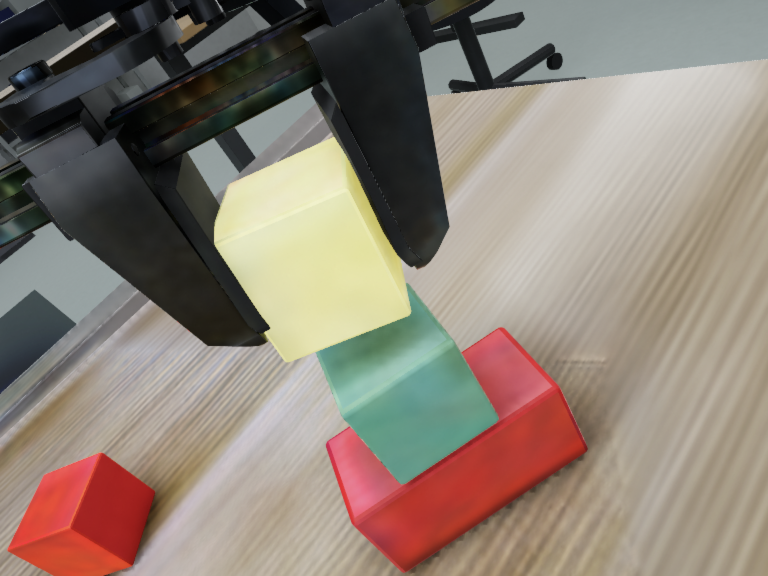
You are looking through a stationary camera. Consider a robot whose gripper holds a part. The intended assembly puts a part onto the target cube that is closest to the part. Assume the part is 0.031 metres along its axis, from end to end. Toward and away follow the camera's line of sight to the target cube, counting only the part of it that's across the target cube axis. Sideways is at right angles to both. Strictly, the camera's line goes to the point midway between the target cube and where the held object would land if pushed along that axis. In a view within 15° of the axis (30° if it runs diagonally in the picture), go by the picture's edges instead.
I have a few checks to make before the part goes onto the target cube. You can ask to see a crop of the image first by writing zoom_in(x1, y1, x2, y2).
zoom_in(130, 130, 560, 560)
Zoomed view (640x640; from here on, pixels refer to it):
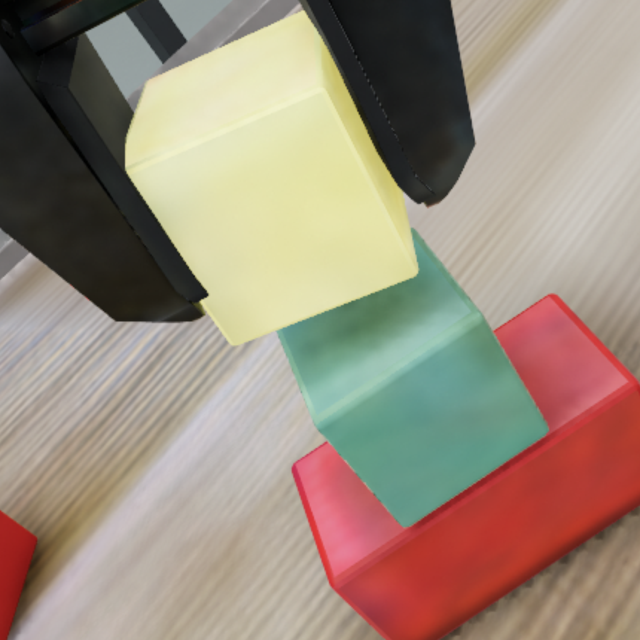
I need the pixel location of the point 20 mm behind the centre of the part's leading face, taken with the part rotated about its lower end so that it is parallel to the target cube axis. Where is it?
(251, 155)
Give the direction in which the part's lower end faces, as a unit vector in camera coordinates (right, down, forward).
[0.39, 0.75, 0.54]
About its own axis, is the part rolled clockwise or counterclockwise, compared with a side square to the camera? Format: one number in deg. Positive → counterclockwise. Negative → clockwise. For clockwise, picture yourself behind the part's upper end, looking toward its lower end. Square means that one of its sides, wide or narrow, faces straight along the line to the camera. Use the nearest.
-15
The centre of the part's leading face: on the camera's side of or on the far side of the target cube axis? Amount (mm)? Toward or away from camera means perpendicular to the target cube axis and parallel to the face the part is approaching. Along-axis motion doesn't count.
3.4 mm to the far side
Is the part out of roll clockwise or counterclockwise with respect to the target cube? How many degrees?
15° clockwise
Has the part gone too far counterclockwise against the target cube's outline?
No
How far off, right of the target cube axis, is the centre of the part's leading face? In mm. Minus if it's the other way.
-0.1
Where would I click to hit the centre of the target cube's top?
(365, 314)
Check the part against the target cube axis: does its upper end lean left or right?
right
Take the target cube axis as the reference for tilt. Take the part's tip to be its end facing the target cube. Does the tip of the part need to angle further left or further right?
Further right
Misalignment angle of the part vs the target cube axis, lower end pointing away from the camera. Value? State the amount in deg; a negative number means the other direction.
-1
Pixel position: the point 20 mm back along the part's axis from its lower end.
(260, 147)
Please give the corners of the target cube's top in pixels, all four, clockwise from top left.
(267, 315), (409, 220), (483, 313), (312, 427)
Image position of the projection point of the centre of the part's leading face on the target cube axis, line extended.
(329, 263)
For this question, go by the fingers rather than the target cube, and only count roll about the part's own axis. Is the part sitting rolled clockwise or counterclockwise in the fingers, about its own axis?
clockwise
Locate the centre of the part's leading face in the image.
(321, 253)
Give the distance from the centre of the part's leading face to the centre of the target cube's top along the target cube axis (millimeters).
11.7
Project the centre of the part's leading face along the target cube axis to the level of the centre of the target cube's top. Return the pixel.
(357, 304)
